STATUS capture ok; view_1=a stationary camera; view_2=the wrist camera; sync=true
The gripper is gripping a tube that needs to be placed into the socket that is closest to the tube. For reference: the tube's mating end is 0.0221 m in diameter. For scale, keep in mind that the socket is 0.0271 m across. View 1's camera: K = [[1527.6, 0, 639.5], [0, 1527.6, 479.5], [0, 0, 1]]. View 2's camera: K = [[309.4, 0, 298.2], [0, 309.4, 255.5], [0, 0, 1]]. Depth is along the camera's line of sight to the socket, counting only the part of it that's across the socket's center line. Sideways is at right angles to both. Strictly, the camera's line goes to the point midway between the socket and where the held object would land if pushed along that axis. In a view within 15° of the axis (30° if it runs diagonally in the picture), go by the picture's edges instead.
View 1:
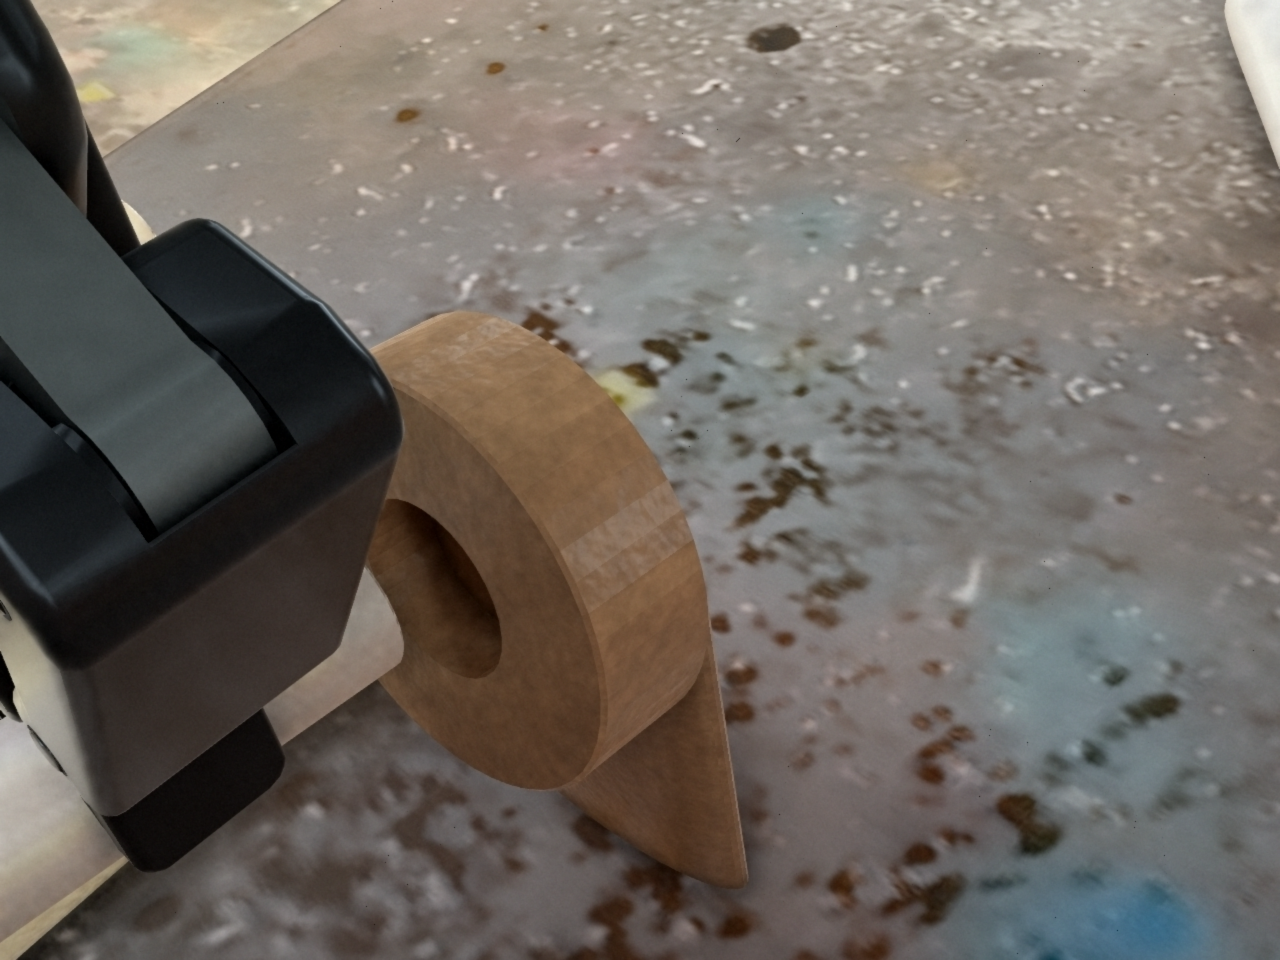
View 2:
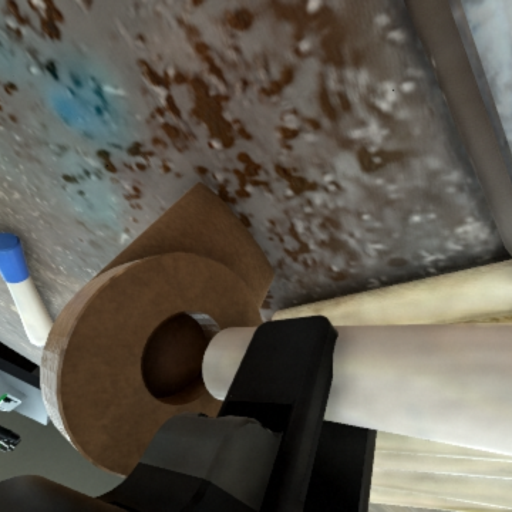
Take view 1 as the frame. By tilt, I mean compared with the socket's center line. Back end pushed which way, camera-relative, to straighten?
Toward the camera.
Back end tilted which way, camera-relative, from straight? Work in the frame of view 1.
Away from the camera.
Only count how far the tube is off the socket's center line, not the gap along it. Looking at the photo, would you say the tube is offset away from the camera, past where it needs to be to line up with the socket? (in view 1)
Yes
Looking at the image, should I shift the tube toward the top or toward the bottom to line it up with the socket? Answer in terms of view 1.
Shift it toward the bottom of the image.
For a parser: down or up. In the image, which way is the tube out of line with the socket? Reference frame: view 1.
up
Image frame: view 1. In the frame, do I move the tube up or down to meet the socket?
down
